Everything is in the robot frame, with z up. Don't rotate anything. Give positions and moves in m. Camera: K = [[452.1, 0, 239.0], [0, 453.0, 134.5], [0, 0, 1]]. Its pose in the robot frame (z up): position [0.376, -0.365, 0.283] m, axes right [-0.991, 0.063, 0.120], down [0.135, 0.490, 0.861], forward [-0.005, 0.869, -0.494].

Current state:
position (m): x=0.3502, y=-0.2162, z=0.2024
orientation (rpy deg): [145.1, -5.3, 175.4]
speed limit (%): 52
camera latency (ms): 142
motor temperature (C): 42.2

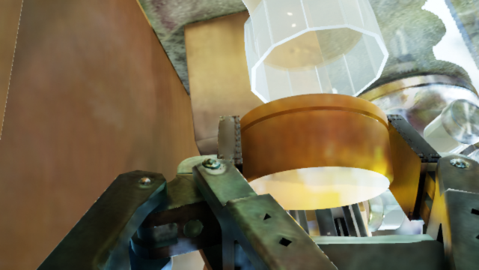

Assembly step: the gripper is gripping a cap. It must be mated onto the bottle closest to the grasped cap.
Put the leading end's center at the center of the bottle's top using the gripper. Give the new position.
x=0.3457, y=-0.2314, z=0.1899
